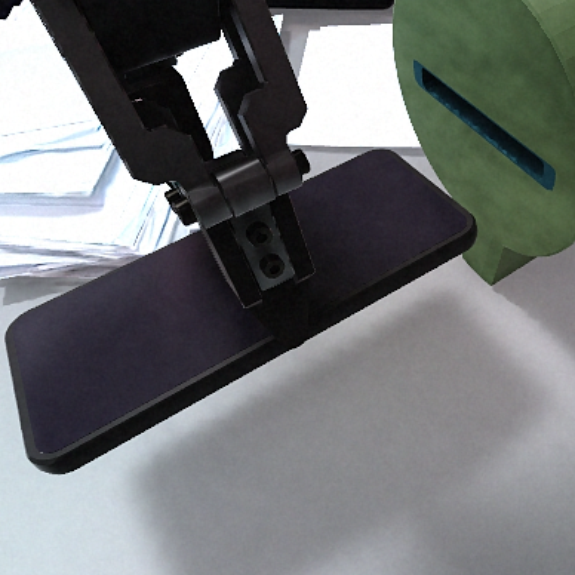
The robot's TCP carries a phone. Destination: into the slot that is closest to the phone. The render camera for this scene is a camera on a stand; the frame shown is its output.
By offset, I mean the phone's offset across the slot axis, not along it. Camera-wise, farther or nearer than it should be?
Farther
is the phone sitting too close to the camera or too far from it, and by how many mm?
too far from the camera, 15.2 mm
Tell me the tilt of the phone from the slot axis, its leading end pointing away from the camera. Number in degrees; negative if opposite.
-0.9
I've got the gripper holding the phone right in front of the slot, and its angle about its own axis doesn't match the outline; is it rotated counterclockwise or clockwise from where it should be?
It's rotated 8.6° counterclockwise from where it should be.
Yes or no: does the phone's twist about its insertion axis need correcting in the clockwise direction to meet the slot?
Yes
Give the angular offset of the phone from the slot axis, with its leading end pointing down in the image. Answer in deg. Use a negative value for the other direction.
1.4
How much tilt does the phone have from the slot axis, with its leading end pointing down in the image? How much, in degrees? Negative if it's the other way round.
1.4
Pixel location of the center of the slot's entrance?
x=477, y=121
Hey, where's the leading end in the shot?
x=432, y=187
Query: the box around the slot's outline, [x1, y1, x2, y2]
[421, 66, 544, 183]
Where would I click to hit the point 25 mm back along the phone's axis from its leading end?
x=376, y=215
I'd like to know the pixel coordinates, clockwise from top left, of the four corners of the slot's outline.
x=421, y=66, x=544, y=162, x=541, y=183, x=422, y=87
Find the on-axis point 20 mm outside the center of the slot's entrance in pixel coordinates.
x=433, y=144
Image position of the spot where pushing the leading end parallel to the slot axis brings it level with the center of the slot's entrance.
x=476, y=163
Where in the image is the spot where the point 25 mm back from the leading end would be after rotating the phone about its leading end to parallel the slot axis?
x=377, y=217
